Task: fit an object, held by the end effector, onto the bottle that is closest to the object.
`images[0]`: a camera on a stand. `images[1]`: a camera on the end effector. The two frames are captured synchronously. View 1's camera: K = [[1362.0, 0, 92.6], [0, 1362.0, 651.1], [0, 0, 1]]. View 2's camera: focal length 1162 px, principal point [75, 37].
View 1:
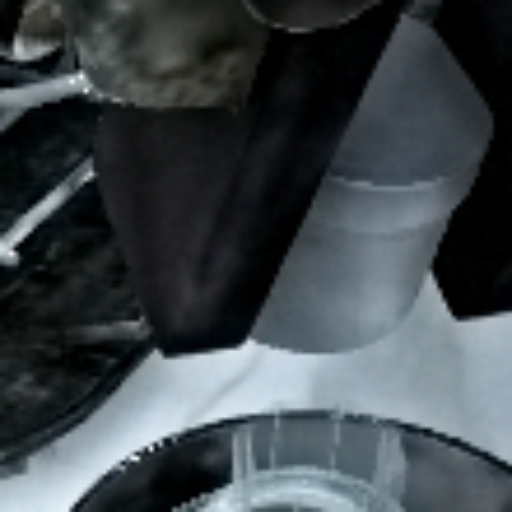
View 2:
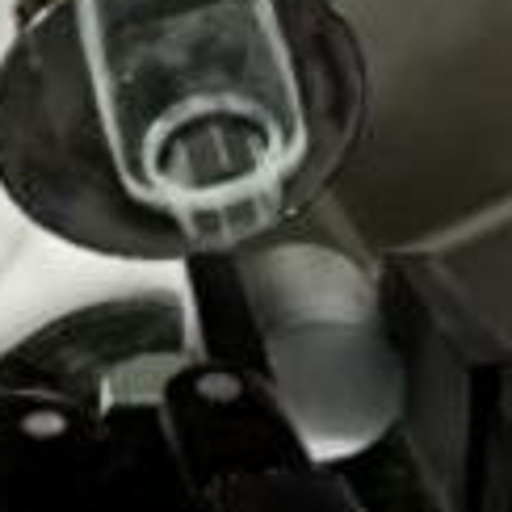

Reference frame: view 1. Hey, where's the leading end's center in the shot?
[293, 260]

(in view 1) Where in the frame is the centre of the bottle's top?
[320, 447]

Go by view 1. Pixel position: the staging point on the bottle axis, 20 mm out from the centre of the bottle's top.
[343, 278]

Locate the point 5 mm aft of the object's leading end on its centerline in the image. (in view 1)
[308, 217]

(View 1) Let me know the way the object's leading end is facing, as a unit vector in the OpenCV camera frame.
[-0.13, 0.51, 0.85]

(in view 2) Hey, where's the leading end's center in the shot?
[293, 311]

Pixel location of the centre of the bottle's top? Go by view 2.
[228, 206]

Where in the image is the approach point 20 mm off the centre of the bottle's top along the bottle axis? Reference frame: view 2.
[254, 298]

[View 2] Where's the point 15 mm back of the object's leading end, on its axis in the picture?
[314, 375]

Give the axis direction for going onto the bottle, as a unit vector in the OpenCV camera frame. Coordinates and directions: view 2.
[-0.09, -0.56, 0.82]

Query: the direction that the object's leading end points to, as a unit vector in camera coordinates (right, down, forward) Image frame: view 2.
[-0.02, -0.35, 0.94]

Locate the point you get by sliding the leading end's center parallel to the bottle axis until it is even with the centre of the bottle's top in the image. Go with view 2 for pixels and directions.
[259, 205]

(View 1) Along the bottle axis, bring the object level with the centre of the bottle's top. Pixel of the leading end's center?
[272, 456]

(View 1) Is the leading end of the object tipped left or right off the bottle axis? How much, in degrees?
left, 10 deg

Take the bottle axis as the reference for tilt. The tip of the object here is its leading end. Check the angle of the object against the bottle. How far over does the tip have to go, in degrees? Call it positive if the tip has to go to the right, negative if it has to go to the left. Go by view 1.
+10°

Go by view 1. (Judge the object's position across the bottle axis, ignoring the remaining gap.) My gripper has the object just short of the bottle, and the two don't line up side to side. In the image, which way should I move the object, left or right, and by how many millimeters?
Right, 5 mm

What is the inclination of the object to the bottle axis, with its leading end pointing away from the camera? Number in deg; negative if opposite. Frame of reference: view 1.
10

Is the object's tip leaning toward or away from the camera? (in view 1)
It's leaning away from the camera.
